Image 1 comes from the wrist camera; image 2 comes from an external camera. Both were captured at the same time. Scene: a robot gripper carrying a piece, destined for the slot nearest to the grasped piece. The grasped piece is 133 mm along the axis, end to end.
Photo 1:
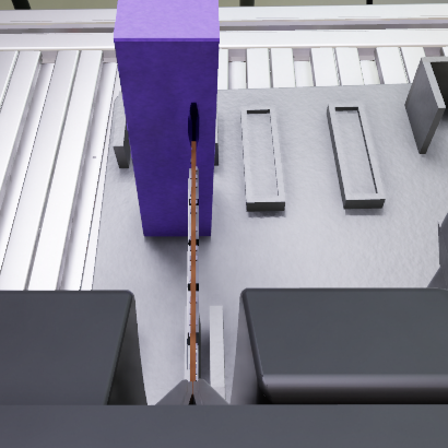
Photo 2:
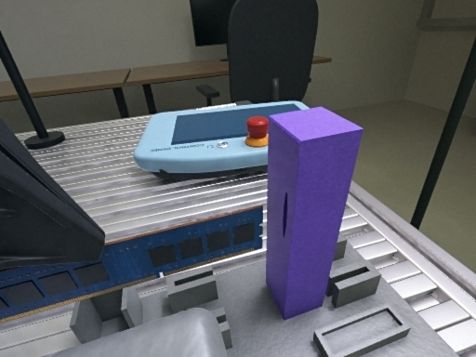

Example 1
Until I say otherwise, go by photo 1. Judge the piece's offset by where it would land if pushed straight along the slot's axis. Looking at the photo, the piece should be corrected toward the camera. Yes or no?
Yes

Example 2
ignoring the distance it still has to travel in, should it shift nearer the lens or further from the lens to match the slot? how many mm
nearer the lens, 3.9 mm

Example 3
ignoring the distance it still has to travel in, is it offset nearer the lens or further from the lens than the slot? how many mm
further from the lens, 3.9 mm
